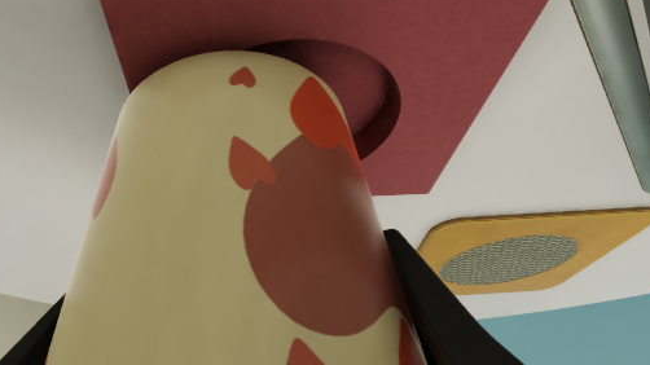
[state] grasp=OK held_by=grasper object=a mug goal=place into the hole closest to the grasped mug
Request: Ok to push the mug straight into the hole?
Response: No. Swing the mug's back end 3° away from the viewer, pivoting on its leading end. Move the mug 21.1 mm to the right and 1.6 mm away from the viewer. Then push it straight in.
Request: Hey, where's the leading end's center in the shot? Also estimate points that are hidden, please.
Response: (233, 134)
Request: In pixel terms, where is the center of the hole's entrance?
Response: (290, 125)
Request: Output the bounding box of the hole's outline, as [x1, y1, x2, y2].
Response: [180, 38, 400, 182]
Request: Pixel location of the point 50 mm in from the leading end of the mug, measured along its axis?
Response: (236, 275)
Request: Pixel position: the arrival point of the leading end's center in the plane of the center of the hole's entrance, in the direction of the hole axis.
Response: (233, 126)
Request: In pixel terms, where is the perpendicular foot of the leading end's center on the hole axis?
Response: (291, 132)
